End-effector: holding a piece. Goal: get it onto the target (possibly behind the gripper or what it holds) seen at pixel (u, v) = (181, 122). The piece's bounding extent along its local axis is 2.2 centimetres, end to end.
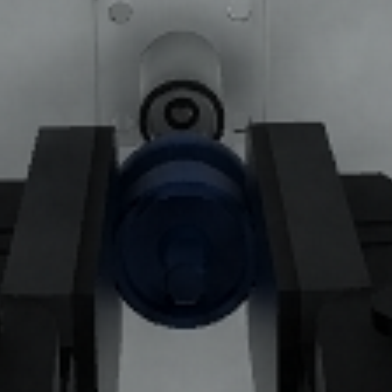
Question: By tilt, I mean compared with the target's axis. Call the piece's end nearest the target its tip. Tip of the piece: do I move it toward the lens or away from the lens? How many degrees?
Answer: Toward the lens, 8°
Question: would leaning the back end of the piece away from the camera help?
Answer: yes
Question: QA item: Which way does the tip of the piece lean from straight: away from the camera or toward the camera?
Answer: The tip leans 8° away from the camera.
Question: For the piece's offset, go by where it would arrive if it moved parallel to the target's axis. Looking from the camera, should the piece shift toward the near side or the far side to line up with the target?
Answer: Near side
